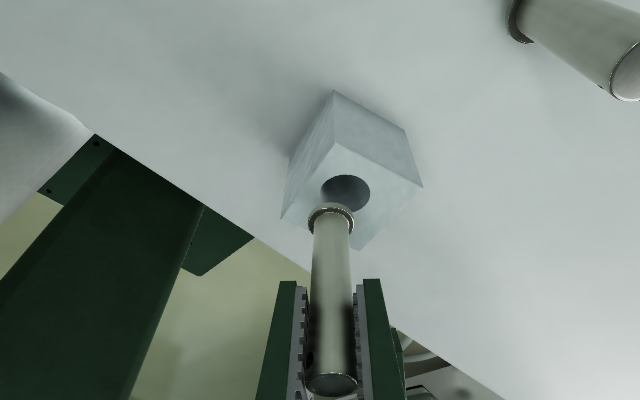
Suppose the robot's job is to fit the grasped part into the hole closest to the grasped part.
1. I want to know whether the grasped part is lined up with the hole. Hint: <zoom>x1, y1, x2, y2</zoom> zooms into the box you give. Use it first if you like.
<zoom>170, 90, 480, 400</zoom>
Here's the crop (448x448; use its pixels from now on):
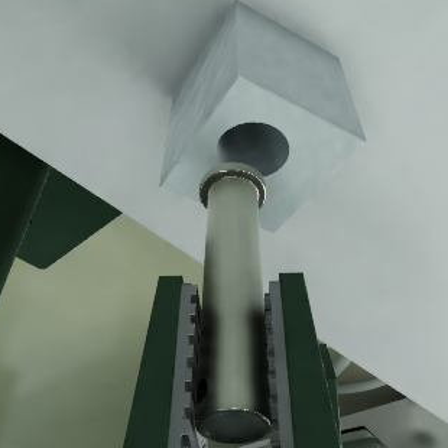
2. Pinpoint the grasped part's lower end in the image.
[232, 187]
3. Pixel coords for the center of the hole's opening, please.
[252, 151]
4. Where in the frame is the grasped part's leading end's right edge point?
[266, 186]
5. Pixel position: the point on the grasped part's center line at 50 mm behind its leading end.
[232, 354]
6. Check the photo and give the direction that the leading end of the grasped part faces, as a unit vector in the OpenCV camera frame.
[0.03, -0.61, 0.79]
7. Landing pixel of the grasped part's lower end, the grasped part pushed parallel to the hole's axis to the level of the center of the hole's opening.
[232, 157]
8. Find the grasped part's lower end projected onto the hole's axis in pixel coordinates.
[254, 181]
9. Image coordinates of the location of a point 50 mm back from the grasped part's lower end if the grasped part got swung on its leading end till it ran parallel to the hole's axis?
[234, 361]
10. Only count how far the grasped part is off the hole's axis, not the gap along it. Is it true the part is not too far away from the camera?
No
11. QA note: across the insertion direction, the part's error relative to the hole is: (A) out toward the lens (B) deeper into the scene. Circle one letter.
B
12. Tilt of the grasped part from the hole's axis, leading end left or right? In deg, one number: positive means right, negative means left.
0.3
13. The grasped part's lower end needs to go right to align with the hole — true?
Yes
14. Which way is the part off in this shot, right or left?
It's off to the left.
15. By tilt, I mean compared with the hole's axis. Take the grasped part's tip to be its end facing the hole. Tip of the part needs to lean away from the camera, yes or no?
No
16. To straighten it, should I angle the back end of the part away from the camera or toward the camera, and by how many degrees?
Away from the camera, 3.3 degrees
